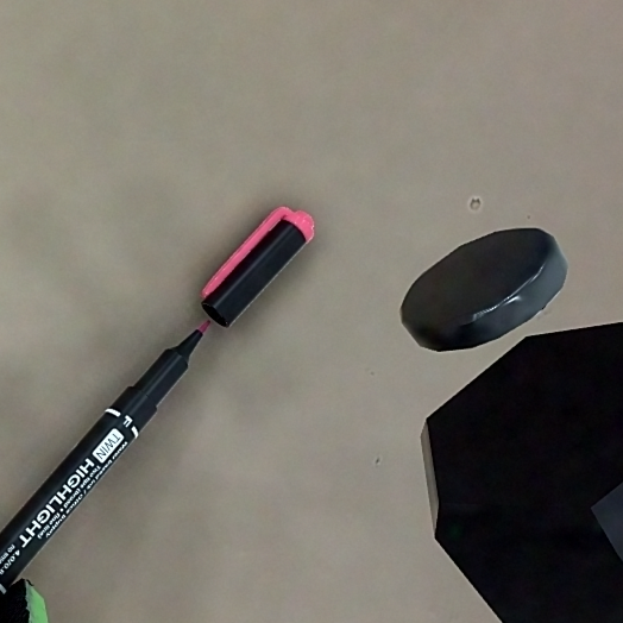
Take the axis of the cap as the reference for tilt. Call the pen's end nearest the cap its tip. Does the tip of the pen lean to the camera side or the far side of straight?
It leans to the far side, by 14°.
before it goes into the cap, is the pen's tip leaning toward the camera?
no
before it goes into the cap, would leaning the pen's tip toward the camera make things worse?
no
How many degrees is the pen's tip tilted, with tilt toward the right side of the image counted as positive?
-2°
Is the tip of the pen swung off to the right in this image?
No.
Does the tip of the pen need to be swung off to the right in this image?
Yes.
